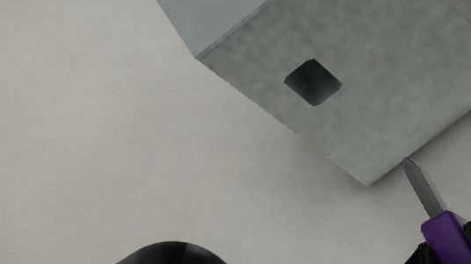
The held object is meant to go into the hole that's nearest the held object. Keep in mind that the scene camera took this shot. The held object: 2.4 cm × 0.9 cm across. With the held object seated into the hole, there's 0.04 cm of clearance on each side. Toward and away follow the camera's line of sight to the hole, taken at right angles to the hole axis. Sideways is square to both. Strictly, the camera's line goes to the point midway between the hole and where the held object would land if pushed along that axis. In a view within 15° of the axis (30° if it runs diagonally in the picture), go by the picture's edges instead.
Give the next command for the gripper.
Tilt the held object's rear end 6° right and 6° closer to the camera, pivoting on its leading end. Shift the held object 8.1 mm left and 1.5 mm farther from the camera. Then guide it straight in.
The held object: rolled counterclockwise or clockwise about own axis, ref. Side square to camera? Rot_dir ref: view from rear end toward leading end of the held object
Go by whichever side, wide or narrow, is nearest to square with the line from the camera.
counterclockwise
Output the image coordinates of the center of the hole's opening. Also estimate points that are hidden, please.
(313, 83)
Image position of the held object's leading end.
(408, 159)
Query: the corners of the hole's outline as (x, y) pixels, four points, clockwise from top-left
(281, 80), (312, 56), (344, 85), (315, 108)
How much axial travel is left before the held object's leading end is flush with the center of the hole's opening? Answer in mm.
32.8 mm
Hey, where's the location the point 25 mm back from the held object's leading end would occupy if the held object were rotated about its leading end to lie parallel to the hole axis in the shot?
(466, 239)
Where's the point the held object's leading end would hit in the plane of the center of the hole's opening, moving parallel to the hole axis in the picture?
(337, 62)
